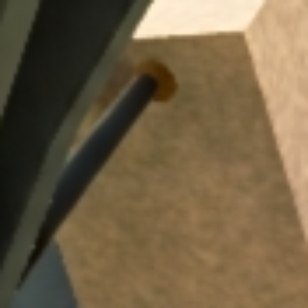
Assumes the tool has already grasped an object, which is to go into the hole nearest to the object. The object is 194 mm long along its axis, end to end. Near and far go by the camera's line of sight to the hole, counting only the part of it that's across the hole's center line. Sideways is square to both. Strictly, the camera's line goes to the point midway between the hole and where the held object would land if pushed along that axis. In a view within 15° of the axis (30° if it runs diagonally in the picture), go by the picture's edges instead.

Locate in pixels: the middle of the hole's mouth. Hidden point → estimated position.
x=154, y=81
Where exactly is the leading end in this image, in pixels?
x=146, y=85
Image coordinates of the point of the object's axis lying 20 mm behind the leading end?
x=86, y=161
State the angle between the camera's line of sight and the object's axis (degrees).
36°
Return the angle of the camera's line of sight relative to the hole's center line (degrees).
39°
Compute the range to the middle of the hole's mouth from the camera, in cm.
31.9 cm
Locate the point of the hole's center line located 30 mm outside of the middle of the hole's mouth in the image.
x=63, y=212
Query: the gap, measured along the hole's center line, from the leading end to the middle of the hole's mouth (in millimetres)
1.2 mm
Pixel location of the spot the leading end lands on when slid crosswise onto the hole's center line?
x=151, y=86
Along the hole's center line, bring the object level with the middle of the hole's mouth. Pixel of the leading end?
x=149, y=80
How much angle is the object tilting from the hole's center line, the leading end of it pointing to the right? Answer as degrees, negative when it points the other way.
2
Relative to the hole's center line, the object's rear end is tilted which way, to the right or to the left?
left
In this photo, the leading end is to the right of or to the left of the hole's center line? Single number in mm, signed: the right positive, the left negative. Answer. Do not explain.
-0.6
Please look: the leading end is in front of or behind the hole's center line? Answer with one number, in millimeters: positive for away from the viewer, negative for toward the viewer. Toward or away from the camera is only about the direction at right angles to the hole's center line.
0.3
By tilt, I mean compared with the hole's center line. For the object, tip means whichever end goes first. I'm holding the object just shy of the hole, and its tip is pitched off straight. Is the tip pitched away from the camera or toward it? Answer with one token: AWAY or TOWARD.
AWAY
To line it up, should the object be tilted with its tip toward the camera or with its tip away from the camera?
Tilt it 4° with its tip toward the camera.
